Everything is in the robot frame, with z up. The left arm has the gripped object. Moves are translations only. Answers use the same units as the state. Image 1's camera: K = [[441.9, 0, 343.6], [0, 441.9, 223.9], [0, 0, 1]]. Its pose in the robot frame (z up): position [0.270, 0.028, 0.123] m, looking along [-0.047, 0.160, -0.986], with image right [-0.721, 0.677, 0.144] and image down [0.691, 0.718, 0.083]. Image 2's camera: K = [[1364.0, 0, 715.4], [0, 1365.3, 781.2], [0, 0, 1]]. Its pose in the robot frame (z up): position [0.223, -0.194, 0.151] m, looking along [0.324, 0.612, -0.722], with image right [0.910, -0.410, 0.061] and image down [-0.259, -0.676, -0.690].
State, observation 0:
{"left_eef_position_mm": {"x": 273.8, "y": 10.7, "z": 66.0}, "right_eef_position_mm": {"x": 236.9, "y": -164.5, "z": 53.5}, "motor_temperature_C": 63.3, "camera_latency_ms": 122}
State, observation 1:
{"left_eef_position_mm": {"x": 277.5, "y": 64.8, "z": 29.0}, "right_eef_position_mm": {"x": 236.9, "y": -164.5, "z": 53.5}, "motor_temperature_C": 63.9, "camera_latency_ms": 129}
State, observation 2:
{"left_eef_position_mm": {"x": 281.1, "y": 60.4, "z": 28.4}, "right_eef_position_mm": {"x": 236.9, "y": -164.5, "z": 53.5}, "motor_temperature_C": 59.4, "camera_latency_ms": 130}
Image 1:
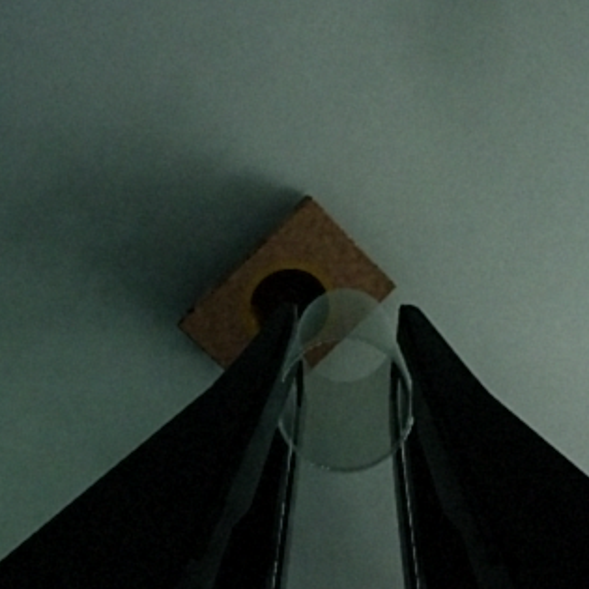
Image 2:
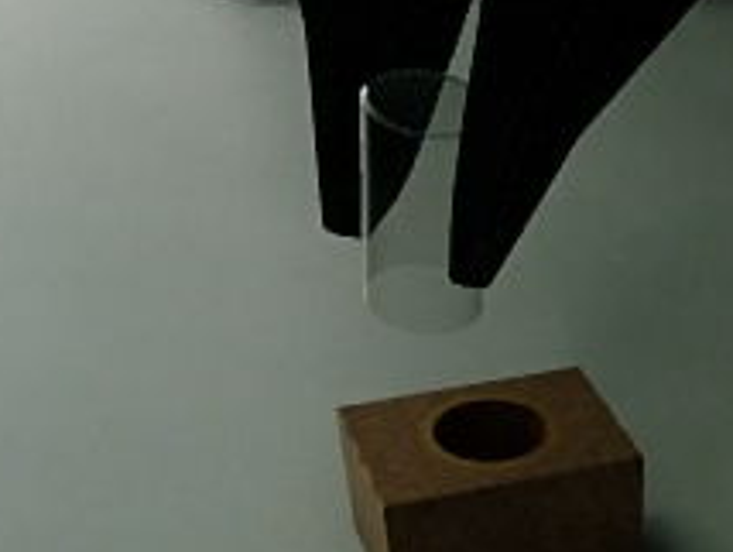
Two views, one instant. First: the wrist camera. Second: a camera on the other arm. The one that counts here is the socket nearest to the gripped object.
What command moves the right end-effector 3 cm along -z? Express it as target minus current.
{"x": 0.0, "y": 0.0, "z": -30.0}
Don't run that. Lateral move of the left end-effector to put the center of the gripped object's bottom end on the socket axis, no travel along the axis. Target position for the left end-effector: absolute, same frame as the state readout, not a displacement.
{"x": 290.6, "y": 51.3, "z": 28.4}
